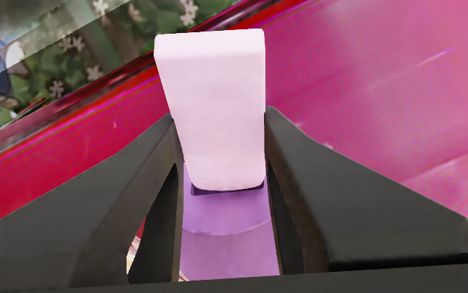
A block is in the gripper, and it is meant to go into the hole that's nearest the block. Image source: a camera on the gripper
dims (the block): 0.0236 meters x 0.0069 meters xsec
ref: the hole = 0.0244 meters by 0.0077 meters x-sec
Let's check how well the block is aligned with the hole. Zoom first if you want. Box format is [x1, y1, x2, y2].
[100, 0, 390, 290]
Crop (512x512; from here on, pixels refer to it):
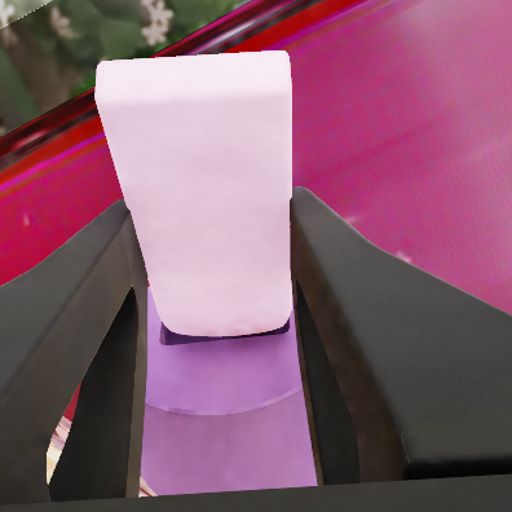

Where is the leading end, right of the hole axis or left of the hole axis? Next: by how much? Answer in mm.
Right, 0.8 mm

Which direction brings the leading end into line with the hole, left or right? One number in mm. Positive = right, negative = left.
-0.8

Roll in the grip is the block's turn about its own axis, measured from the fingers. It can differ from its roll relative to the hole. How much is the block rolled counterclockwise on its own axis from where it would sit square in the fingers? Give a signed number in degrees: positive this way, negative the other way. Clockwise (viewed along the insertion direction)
-1

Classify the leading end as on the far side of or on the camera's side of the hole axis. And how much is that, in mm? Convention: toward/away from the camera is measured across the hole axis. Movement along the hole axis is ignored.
Camera's side, 0.6 mm

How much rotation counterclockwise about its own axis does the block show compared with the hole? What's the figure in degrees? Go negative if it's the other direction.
-1

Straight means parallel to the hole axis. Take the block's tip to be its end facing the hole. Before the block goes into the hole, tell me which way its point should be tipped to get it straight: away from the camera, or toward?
Toward

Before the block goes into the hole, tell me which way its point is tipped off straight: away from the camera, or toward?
Away
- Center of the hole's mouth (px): [224, 326]
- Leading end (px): [228, 322]
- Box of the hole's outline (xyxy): [158, 307, 290, 346]
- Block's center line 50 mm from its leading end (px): [203, 157]
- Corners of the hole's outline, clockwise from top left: [161, 320], [288, 307], [290, 333], [158, 346]
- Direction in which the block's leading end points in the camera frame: [0.06, 0.51, 0.86]
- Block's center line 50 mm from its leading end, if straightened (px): [184, 68]
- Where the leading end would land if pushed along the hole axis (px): [229, 327]
